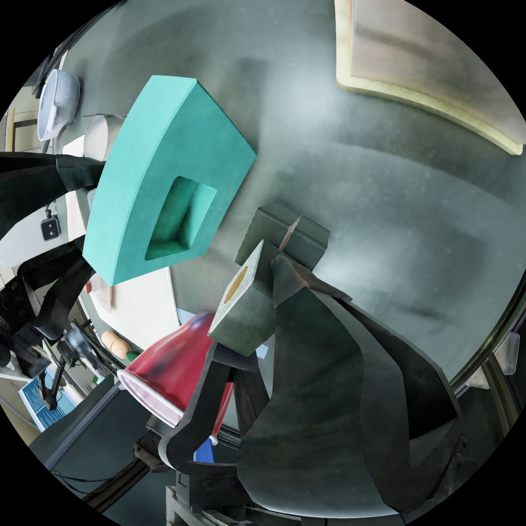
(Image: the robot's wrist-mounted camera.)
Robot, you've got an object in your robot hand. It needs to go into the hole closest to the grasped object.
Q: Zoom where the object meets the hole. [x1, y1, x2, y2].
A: [70, 120, 300, 350]
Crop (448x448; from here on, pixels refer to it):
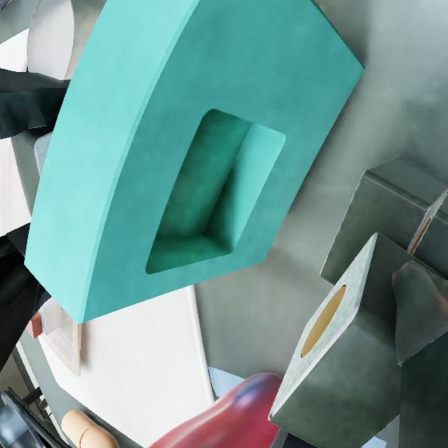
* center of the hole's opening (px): (221, 195)
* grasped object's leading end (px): (320, 318)
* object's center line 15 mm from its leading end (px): (375, 353)
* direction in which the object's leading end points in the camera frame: [-0.82, -0.55, -0.16]
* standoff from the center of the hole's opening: 37.8 mm
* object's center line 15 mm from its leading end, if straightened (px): (377, 354)
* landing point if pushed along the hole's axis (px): (194, 234)
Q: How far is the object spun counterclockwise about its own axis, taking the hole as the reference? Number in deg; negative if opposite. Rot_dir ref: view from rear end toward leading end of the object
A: 12
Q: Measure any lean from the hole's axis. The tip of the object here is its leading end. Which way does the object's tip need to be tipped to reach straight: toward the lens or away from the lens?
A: Away from the lens, by 14°.
